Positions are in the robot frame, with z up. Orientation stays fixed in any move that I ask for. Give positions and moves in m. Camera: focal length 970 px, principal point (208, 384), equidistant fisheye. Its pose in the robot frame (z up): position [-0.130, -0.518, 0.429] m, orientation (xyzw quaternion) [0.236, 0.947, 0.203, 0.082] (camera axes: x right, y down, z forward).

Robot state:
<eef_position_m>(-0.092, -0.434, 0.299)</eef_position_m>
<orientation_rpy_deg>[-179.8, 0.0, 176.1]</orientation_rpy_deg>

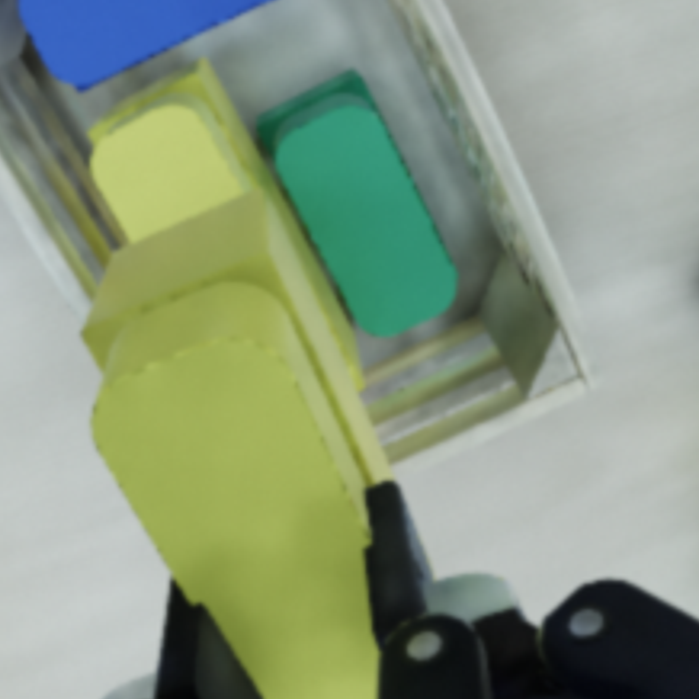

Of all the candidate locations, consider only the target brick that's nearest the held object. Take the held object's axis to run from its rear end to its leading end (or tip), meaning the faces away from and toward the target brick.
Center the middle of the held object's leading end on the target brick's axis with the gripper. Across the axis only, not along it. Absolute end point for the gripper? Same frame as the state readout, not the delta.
(-0.122, -0.447, 0.299)
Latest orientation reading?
[-179.8, 0.0, 176.1]
